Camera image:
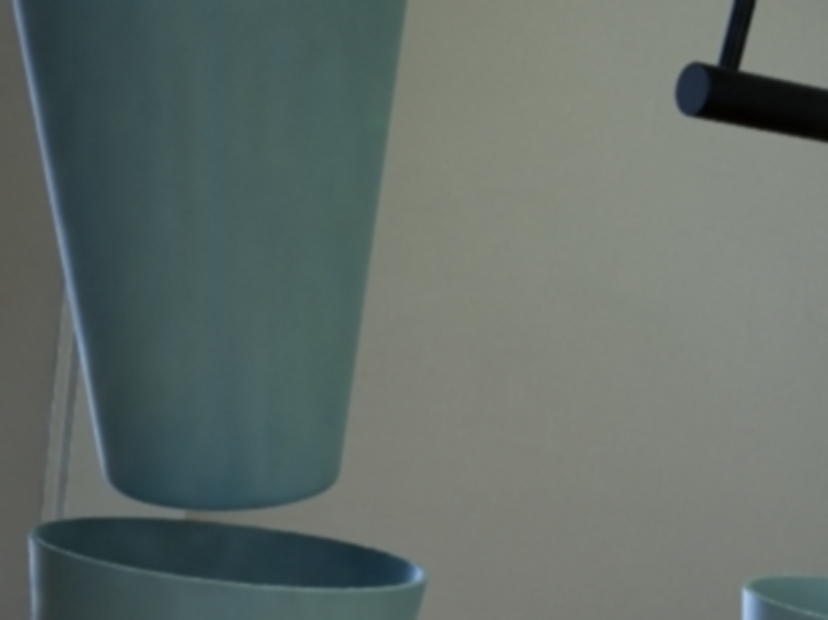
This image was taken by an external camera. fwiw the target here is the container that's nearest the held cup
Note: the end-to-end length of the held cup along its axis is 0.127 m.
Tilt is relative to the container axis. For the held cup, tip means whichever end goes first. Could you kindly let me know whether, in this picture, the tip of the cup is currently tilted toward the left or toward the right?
The tip is tilted toward the right.

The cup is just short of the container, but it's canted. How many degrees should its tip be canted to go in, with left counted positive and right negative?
+7.0°

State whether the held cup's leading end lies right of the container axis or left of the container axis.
Left

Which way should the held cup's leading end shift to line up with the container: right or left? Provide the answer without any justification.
Right
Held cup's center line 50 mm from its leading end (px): (218, 266)
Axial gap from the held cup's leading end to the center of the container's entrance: 13 mm
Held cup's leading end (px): (223, 481)

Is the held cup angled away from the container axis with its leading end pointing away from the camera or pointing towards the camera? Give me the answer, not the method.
Away

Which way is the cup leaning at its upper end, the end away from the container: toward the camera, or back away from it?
Toward the camera
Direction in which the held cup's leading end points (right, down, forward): [-0.05, 0.95, 0.31]

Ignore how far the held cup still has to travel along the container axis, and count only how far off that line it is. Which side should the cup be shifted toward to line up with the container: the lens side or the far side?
the lens side

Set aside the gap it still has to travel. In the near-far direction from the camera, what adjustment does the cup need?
Move it nearer the camera.
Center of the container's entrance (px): (233, 551)
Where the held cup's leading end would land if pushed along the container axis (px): (216, 539)
